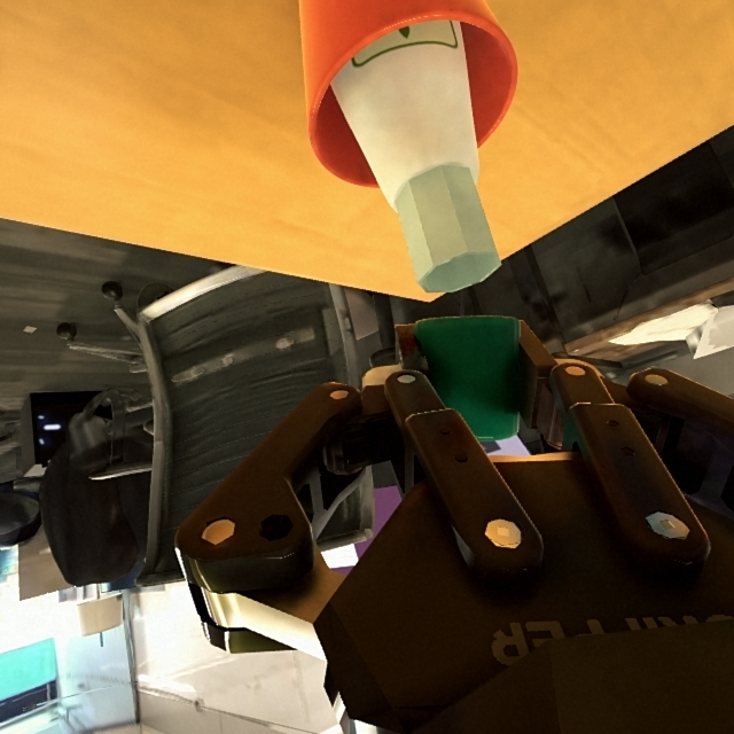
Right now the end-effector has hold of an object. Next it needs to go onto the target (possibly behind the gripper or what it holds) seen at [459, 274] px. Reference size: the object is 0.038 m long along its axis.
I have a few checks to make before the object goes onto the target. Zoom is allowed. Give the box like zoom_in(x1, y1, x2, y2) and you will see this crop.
zoom_in(330, 250, 570, 490)
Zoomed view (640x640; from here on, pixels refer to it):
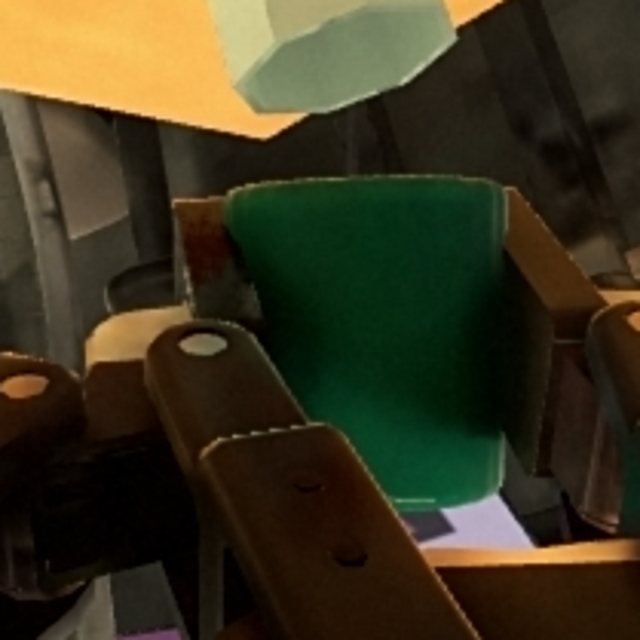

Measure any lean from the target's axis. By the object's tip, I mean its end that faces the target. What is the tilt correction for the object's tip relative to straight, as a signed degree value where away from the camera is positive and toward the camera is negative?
+14°

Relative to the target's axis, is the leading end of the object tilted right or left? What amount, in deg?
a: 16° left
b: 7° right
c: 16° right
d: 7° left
c

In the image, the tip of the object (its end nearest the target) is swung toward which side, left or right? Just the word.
right

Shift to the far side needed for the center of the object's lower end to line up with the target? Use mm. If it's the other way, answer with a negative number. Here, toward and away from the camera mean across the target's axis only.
-3.0

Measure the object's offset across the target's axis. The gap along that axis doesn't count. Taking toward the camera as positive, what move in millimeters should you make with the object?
3.0 mm

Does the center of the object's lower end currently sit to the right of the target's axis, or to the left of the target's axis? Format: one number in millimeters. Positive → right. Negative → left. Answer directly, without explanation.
-2.5

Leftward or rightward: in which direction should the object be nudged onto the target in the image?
Rightward
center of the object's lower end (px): x=361, y=185
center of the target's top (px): x=345, y=64
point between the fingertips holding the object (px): x=337, y=259
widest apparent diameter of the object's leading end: 283 px
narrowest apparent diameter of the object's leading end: 19 px
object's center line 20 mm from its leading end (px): x=363, y=345
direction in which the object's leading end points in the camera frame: [-0.02, -1.00, -0.03]
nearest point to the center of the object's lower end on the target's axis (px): x=379, y=172
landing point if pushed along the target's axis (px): x=329, y=79
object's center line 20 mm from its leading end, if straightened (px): x=407, y=336
